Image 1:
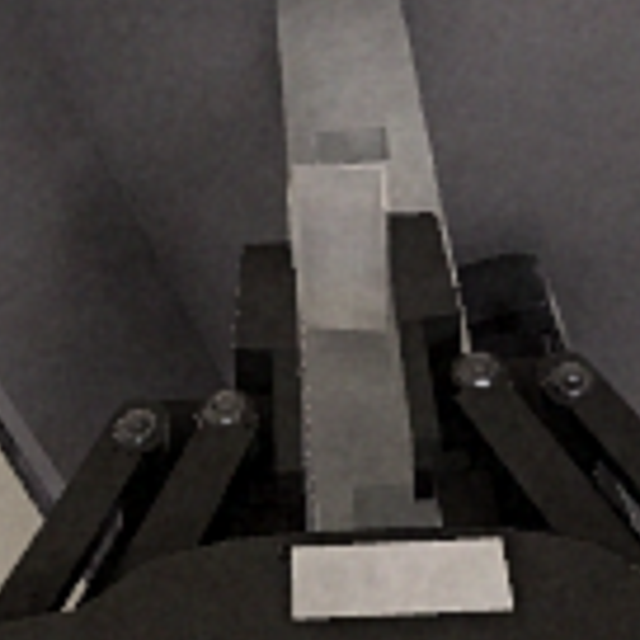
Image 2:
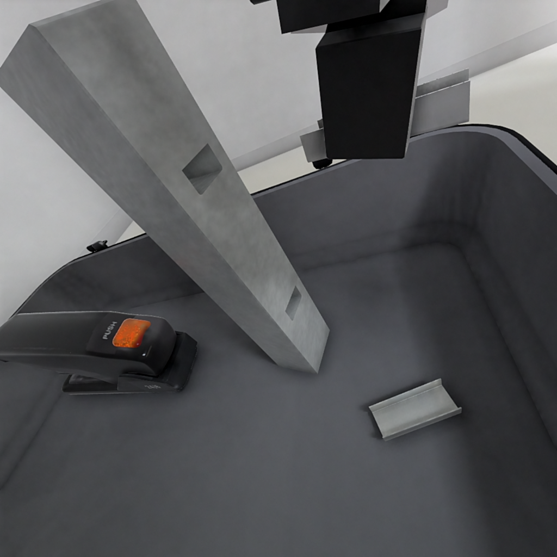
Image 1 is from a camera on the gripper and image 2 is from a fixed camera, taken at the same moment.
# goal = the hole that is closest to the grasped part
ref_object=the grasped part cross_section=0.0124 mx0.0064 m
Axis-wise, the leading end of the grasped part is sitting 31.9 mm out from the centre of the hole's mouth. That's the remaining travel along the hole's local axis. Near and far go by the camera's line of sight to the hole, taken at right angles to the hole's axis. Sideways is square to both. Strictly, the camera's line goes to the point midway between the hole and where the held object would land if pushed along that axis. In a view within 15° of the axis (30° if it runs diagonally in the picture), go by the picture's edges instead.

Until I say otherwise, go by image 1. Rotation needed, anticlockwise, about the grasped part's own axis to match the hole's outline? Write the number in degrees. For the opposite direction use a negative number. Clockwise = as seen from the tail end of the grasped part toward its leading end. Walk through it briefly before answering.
Across its leading end, its midline runs from (302, 344) to (391, 350)
Matched to the hole, that would run from (302, 351) to (391, 343)
So it's rolled about 10° clockwise
Answer: 10

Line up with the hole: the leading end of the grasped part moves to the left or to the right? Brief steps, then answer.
Leading end at (346, 347), hole at (400, 512)
Gap along the axis ≈ 31.9 mm
Pushed straight in, it lands at (357, 490)
Its miss has a component of 41.7 px to the left
Scale that way ≈ 6.76 px/mm
Offset = 41.7 / 6.76 = 6.2 mm
Answer: right

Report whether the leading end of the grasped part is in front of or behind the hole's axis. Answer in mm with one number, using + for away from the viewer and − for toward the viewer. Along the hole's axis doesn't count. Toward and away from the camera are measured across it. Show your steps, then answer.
Image 1: leading end at (346, 347), hole at (400, 512)
Image 2: leading end at (312, 141), hole at (204, 169)
Let g be the gap along the axis, d the offset away from image 1's camera, and s the offset to the right in image 1
s ≈ -6.2 mm
In image 1 it looks 19.2 mm out along the axis: 0.52 g + 0.86 d + 0.02 s = 19.2
In image 2 it looks 27.6 mm out along the axis: 0.72 g + 0.21 d - 0.67 s = 27.6
Solving: g = 31.6 mm, d = 3.4 mm
Answer: 3.4

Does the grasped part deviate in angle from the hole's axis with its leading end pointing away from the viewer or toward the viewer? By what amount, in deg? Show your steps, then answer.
Leading end at (346, 347)
30 mm back along its center line: (338, 193)
If it were straight, that would be at (335, 192)
The difference has a component of 1.0 px toward the viewer
At about 6.29 px/mm, that's 1.0 / 6.29 = 0.2 mm
Its tail end leans asin(0.2 / 30) = 0° that way
Answer: 0°

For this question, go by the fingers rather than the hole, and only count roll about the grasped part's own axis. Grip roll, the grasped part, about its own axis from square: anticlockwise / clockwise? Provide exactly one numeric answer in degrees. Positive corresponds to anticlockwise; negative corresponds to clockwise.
-8
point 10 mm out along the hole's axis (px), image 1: (398, 468)
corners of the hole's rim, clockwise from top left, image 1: (348, 487), (444, 478), (454, 537), (354, 546)
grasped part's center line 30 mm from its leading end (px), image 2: (457, 97)
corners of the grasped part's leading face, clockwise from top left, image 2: (299, 135), (317, 120), (324, 145), (307, 163)
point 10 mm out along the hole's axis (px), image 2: (229, 161)
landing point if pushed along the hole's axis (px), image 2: (220, 169)
